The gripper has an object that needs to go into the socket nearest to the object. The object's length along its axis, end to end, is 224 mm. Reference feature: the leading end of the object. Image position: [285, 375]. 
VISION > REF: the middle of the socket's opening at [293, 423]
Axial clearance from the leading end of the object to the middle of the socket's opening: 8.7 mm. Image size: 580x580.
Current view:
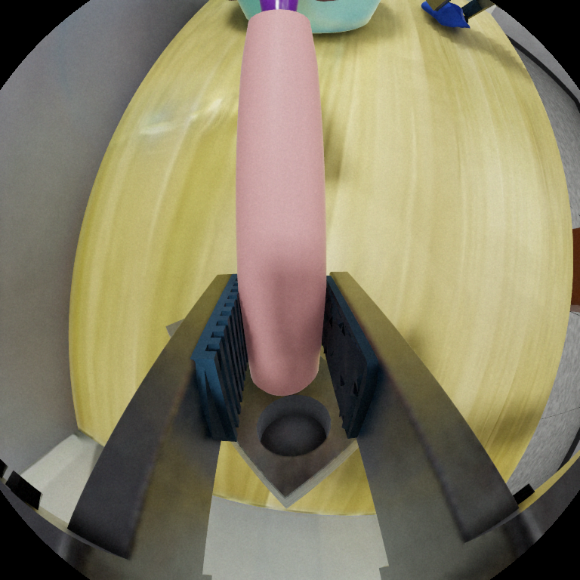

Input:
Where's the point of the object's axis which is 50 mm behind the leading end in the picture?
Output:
[279, 230]
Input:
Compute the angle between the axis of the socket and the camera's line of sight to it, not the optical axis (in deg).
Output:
27°
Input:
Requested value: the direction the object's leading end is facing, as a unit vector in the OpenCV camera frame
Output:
[0.02, 0.88, 0.47]
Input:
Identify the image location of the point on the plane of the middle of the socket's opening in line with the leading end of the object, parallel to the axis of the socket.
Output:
[285, 389]
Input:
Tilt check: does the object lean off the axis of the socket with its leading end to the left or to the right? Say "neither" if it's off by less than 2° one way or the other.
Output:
neither
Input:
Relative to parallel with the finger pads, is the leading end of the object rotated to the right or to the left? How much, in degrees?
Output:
Right, 1°
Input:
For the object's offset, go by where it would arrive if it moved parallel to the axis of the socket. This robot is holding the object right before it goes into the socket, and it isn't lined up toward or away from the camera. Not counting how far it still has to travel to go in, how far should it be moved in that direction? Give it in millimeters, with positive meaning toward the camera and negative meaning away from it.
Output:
+15 mm
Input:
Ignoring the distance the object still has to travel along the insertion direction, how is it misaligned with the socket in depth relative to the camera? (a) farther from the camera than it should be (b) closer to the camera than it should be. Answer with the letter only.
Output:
a
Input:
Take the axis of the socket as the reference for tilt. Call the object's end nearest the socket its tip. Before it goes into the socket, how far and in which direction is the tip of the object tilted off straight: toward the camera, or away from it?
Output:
3° toward the camera
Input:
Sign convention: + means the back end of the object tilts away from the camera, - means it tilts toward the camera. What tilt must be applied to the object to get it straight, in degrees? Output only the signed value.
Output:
-3
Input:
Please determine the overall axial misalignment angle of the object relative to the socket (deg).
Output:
3°
